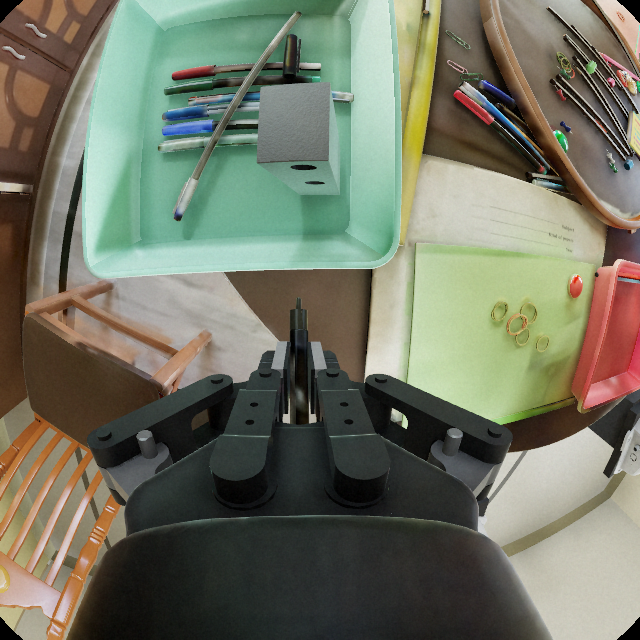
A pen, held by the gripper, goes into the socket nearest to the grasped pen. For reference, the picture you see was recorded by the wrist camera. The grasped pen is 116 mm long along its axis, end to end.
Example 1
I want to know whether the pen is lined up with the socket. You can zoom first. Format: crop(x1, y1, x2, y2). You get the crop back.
crop(140, 100, 450, 410)
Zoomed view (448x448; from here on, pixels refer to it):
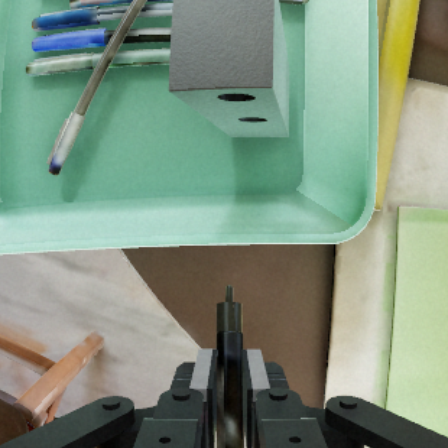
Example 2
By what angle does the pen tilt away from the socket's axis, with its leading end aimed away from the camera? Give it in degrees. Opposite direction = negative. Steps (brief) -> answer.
If it were straight, the pen would be seen about 102° from end-on
It's seen about 77° from end-on
Its back end leans 102 - 77 = 25° toward the camera, so its leading end points away from the camera
Final answer: 25
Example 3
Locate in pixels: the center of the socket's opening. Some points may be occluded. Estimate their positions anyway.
(236, 97)
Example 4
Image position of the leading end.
(229, 284)
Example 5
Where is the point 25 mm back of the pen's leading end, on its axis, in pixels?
(229, 352)
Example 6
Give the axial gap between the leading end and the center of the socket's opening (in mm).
68.3 mm
